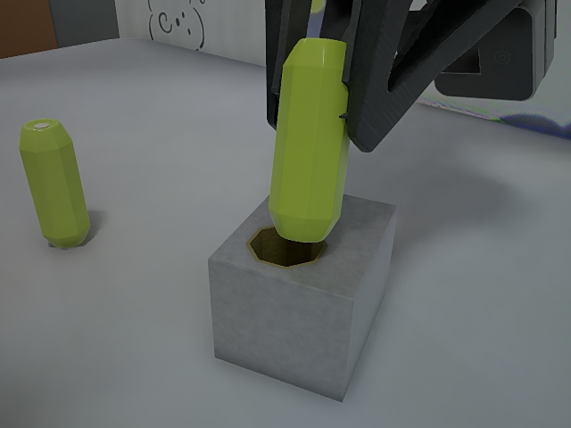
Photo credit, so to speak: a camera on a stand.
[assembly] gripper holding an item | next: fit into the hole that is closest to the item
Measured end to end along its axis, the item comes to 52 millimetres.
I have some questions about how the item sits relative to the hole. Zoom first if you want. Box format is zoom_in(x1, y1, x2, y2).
zoom_in(100, 10, 450, 360)
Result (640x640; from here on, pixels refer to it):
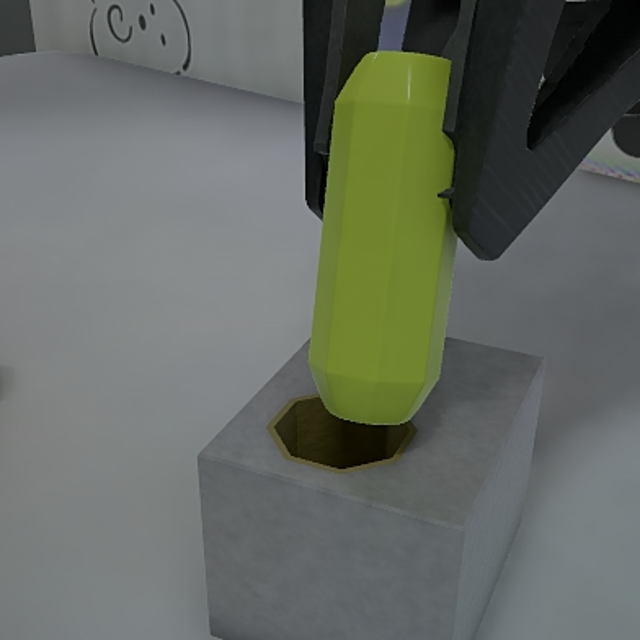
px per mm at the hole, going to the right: 6.3
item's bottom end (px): (368, 414)
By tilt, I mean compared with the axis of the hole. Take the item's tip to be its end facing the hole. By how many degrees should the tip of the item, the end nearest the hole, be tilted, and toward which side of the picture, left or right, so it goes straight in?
4° to the right
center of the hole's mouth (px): (341, 428)
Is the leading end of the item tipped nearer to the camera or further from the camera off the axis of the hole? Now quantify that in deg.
nearer, 20°
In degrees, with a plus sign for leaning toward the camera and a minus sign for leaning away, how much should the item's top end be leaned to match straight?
+20°
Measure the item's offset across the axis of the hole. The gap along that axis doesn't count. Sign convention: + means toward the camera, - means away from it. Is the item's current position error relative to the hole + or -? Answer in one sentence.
The error is +.
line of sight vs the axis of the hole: 56°
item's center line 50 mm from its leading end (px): (408, 75)
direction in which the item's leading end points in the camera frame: [-0.11, 0.98, 0.19]
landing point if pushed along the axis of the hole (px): (367, 441)
